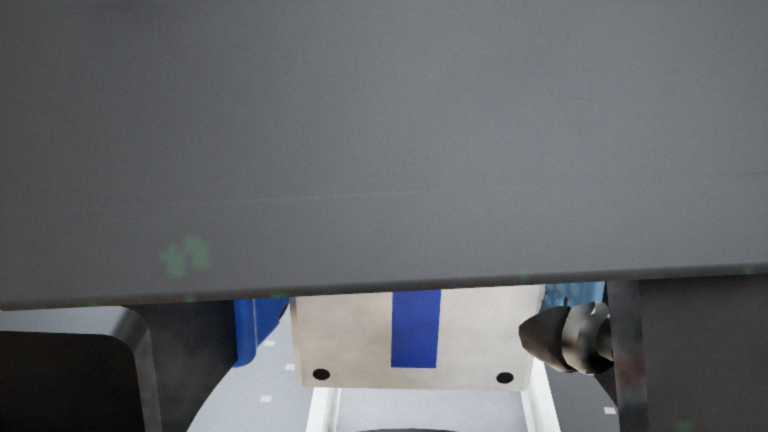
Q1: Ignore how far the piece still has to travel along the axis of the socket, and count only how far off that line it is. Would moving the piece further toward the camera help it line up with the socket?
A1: No

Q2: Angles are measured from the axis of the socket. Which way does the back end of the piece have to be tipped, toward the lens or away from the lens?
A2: Away from the lens

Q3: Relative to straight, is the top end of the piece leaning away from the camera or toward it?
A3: It leans 15 degrees toward the camera.

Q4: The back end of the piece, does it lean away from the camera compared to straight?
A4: No

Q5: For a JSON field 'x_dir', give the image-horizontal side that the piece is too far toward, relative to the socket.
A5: left

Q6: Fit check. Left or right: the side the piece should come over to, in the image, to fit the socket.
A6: Right
